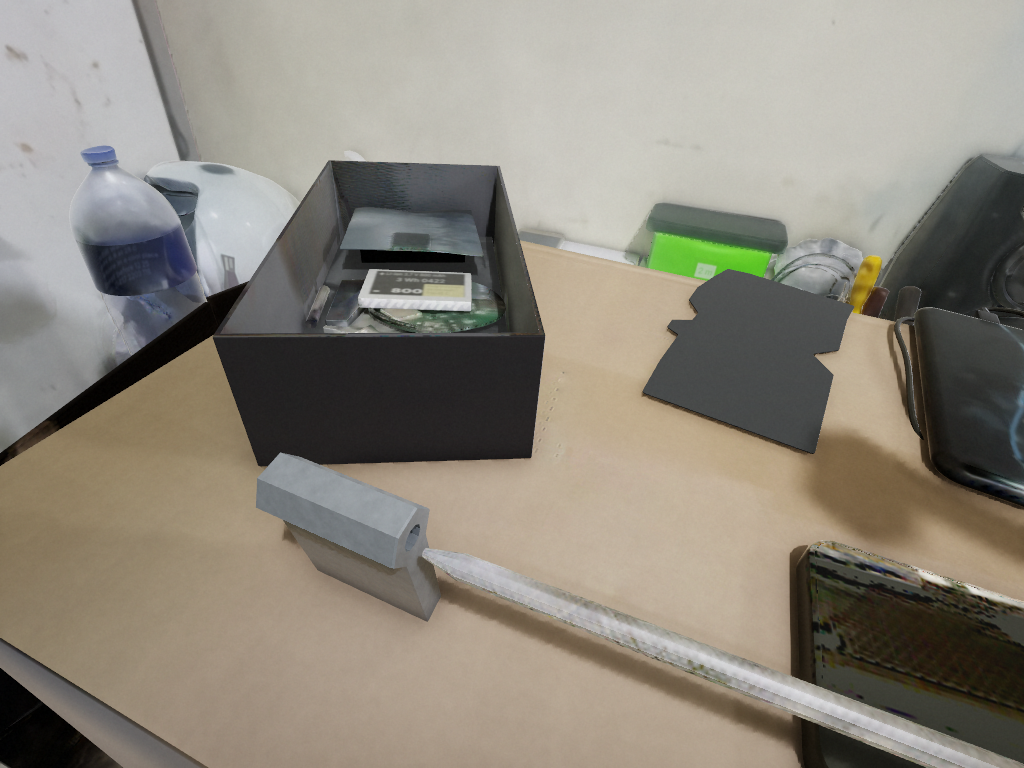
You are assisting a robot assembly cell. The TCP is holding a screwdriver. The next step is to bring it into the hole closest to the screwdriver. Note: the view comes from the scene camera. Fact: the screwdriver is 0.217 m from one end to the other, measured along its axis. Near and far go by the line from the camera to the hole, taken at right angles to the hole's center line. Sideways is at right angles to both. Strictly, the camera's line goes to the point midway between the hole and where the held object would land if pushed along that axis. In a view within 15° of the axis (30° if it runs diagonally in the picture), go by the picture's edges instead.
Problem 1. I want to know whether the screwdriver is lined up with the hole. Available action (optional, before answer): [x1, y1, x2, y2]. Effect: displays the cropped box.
[370, 470, 560, 660]
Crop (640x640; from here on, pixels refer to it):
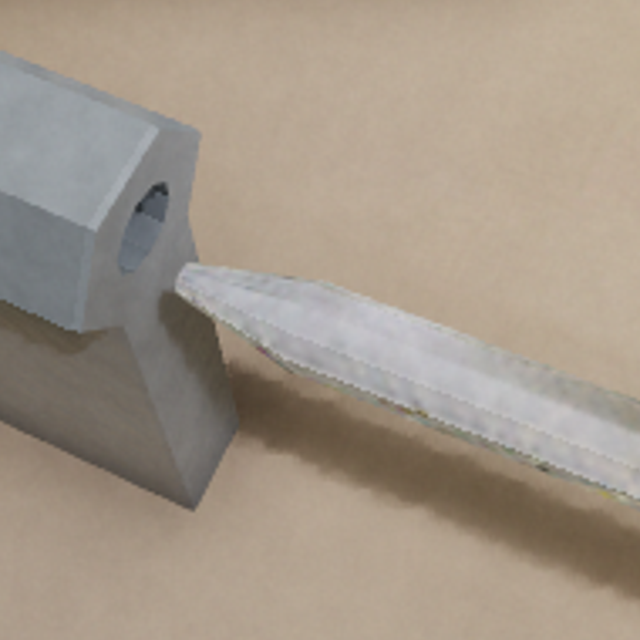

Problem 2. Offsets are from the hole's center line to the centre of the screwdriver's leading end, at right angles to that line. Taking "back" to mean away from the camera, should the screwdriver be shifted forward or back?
back

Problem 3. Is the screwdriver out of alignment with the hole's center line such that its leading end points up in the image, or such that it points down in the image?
Down

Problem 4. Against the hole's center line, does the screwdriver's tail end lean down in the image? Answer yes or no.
No

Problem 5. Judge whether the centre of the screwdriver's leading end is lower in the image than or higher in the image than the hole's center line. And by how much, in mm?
Lower, 1.8 mm

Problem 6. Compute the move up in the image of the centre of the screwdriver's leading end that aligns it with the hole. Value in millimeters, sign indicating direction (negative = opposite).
+1.8

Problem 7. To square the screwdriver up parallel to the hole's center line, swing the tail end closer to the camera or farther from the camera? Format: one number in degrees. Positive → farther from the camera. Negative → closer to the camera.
+2

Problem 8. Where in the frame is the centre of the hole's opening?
(143, 228)

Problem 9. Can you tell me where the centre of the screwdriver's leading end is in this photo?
(183, 278)

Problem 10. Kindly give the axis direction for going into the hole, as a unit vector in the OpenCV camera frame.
[-0.92, -0.28, 0.28]

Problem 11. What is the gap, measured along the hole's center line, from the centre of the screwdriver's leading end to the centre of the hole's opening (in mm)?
4.4 mm

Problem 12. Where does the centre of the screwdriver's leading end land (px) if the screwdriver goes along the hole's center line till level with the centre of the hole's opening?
(122, 252)

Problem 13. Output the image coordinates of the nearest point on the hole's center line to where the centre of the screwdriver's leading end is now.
(203, 253)

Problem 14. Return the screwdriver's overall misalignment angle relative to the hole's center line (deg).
3 degrees
